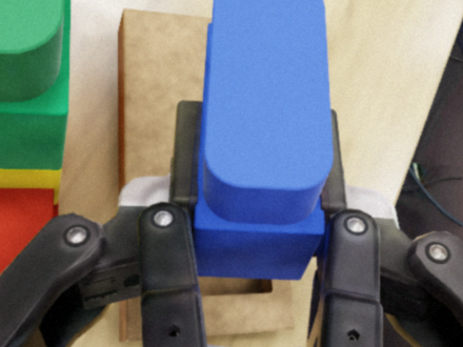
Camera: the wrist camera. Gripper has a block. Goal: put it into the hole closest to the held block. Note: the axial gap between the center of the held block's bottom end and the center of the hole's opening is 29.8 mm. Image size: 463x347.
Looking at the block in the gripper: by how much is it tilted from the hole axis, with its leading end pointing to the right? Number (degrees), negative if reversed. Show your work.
Leading end at (250, 181)
50 mm back along its center line: (265, 92)
If it were straight, that would be at (316, 128)
The difference has a component of 46.8 px to the left
At about 3.85 px/mm, that's 46.8 / 3.85 = 12.2 mm
Its rear end leans asin(12.2 / 50) = 14° that way, so its leading end points to the right
=> 14

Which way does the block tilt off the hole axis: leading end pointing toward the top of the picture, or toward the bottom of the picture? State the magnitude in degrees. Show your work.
Leading end at (250, 181)
50 mm back along its center line: (265, 92)
If it were straight, that would be at (316, 128)
The difference has a component of 33.8 px toward the top of the picture
At about 3.81 px/mm, that's 33.8 / 3.81 = 8.9 mm
Its rear end leans asin(8.9 / 50) = 10° that way, so its leading end points toward the bottom of the picture
=> down, 10°

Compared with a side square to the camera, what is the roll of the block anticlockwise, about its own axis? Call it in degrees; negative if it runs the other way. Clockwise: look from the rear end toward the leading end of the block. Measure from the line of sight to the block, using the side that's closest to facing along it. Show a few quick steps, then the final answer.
Across its leading end, its midline runs from (201, 179) to (299, 184)
Square to the camera, that would run from (202, 173) to (299, 189)
So it's rolled about 8° anticlockwise
=> 8

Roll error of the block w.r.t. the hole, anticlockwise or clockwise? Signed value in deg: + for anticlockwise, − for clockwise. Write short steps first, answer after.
Across its leading end, its midline runs from (201, 179) to (299, 184)
Matched to the hole, that would run from (201, 184) to (298, 178)
So it's rolled about 7° clockwise
=> -7
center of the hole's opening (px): (223, 203)
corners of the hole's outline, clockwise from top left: (175, 117), (259, 121), (272, 292), (181, 297)
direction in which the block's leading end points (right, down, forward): [-0.08, 0.47, 0.88]
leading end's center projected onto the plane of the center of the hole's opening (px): (224, 202)
